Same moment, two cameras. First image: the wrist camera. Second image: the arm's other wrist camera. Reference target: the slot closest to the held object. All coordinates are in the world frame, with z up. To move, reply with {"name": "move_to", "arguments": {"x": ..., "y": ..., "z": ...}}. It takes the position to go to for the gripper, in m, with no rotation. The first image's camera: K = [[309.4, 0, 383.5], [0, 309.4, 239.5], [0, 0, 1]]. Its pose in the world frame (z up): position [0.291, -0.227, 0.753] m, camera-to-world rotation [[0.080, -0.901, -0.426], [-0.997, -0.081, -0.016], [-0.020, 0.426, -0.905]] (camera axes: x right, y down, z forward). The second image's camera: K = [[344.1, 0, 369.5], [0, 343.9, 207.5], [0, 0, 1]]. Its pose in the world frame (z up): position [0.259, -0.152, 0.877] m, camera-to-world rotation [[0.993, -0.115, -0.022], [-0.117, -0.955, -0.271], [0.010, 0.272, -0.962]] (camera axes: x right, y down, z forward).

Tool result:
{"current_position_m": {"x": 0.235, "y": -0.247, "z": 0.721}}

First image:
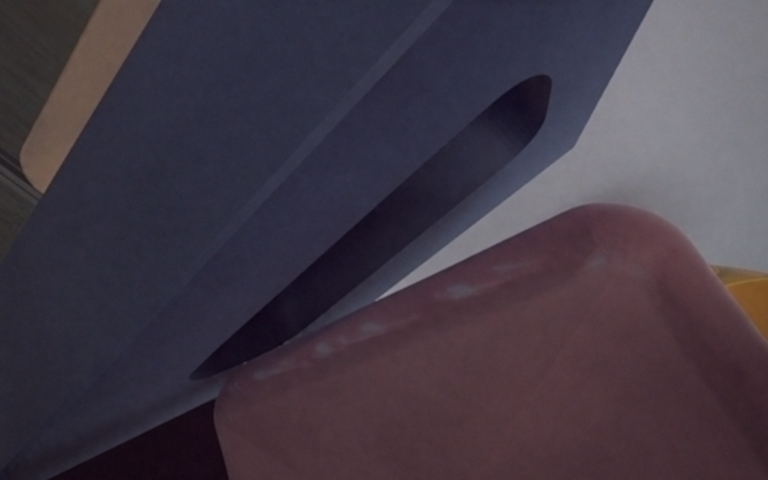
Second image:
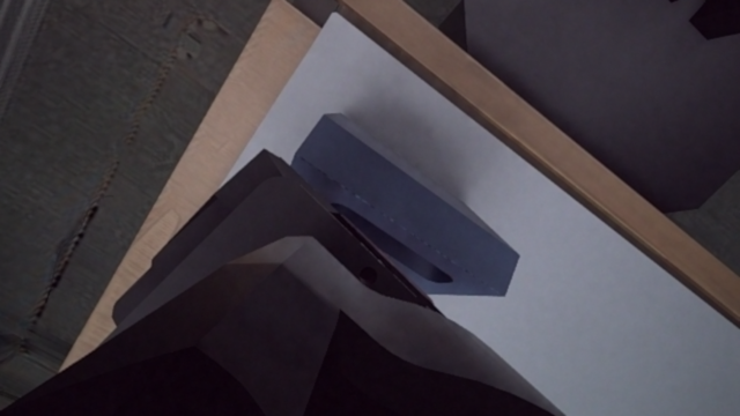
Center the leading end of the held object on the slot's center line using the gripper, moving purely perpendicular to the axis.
{"name": "move_to", "arguments": {"x": 0.235, "y": -0.247, "z": 0.721}}
